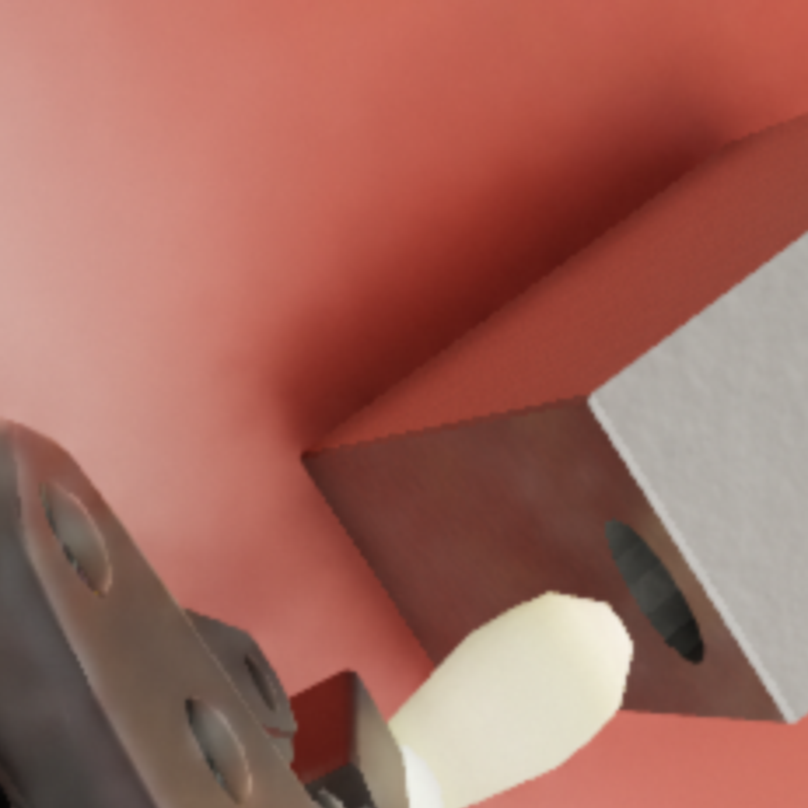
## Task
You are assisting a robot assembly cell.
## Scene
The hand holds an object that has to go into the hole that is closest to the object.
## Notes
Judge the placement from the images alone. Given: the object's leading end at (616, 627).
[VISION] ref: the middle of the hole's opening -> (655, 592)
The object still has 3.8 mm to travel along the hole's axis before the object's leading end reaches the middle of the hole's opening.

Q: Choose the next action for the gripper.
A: Tilt the object's back end 3° down in the image and 3° toward the camera, pivoting on its leading end. Then slide it straight in.
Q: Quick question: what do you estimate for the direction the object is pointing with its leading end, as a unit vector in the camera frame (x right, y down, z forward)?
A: [0.81, -0.56, 0.20]
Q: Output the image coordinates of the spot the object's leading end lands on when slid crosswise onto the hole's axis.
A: (615, 623)
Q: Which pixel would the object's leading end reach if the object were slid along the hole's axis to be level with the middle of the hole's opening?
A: (657, 595)
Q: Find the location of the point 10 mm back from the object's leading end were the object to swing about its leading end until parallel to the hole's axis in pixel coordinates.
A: (507, 713)
